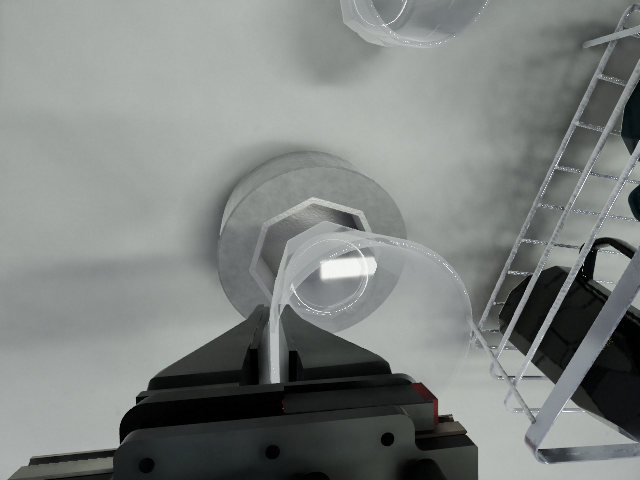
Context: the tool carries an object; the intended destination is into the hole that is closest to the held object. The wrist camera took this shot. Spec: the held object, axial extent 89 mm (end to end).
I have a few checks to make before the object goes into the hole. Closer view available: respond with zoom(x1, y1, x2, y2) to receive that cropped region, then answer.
zoom(180, 160, 500, 480)
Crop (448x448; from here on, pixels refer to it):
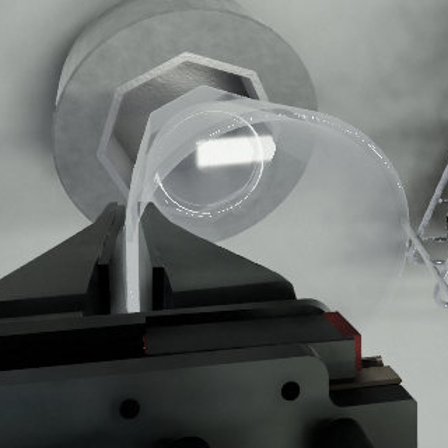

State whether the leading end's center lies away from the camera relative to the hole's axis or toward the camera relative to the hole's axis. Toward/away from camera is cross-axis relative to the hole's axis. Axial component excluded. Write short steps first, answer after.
Leading end at (207, 156), hole at (191, 141)
Gap along the axis ≈ 6.5 mm
Pushed straight in, it lands at (204, 149)
Its miss has a component of 12.3 px away from the camera
Scale that way ≈ 1.87 px/mm
Offset = 12.3 / 1.87 = 6.6 mm
Answer: Away

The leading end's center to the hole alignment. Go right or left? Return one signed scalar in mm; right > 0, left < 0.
-4.2

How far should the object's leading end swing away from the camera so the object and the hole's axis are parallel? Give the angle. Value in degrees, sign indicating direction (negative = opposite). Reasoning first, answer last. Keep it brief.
If it were straight, the object would be seen about 32° from end-on
It's seen about 22° from end-on
Its tail end leans 32 - 22 = 10° toward the camera, so its leading end points away from the camera
Answer: -10

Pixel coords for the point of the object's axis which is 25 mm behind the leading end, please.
(220, 176)

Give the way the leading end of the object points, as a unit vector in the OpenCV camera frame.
[-0.18, -0.23, 0.96]

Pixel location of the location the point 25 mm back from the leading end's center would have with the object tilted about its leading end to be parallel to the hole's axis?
(220, 187)

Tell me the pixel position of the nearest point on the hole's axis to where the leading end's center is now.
(194, 148)
